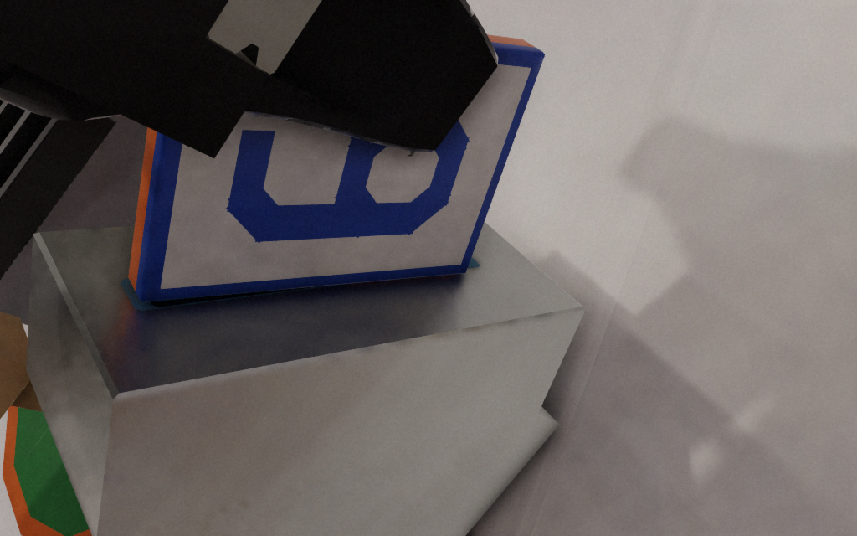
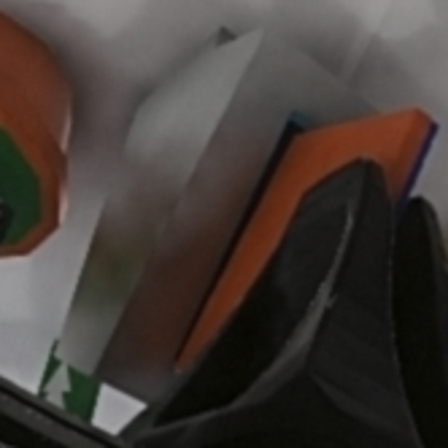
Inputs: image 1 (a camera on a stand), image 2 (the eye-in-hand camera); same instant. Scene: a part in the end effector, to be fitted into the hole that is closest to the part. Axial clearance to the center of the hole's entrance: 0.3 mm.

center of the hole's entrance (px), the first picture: [322, 272]
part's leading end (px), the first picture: [316, 276]
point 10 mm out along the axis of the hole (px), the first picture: [334, 229]
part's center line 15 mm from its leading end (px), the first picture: [333, 209]
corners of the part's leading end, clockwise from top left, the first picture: [126, 278], [447, 255], [467, 275], [139, 305]
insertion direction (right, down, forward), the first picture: [-0.28, 0.83, 0.49]
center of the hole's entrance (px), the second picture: [246, 242]
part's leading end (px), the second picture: [247, 254]
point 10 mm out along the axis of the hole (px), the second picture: [266, 243]
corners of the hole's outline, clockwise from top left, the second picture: [289, 118], [313, 135], [201, 375], [173, 361]
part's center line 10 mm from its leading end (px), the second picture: [267, 254]
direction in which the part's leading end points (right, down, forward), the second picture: [-0.55, 0.14, 0.83]
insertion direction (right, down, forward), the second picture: [-0.55, 0.13, 0.83]
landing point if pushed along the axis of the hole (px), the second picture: [247, 254]
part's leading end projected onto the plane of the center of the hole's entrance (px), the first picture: [315, 278]
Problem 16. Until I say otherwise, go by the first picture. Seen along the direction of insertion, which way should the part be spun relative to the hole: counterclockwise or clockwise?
It should be spun counterclockwise.
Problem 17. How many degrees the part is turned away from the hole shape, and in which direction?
2° clockwise
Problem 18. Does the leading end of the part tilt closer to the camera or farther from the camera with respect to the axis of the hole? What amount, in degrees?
1° closer
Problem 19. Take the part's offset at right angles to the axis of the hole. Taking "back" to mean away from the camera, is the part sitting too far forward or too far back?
too far forward
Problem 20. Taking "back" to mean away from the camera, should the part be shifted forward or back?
back
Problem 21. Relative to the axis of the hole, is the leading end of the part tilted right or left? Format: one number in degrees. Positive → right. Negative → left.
0
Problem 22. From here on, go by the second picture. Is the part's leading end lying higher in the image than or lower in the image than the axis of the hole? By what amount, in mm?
2.9 mm lower
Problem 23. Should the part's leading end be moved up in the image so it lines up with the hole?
yes
